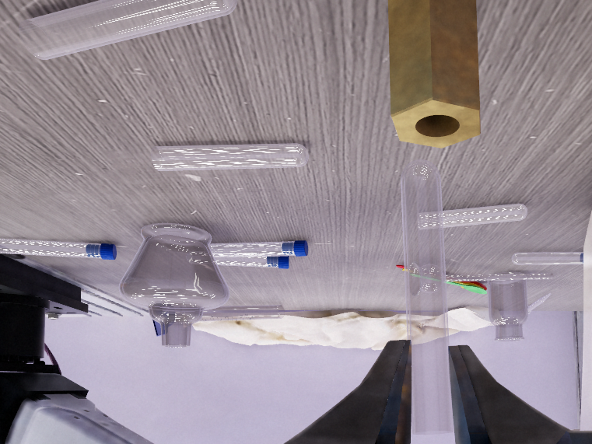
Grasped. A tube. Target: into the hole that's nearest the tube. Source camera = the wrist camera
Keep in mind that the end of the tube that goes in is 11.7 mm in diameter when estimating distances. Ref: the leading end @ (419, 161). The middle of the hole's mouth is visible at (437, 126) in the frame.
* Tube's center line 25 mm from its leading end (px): (423, 245)
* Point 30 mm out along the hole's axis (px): (440, 229)
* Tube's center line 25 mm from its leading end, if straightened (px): (422, 245)
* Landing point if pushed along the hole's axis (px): (419, 133)
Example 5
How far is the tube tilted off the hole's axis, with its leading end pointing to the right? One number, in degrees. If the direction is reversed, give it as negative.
-1
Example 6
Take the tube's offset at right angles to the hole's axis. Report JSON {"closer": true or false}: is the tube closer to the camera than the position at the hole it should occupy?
{"closer": false}
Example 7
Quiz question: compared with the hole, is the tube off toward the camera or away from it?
Away from it
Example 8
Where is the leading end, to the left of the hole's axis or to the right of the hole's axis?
Left
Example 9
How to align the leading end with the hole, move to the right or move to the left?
Right
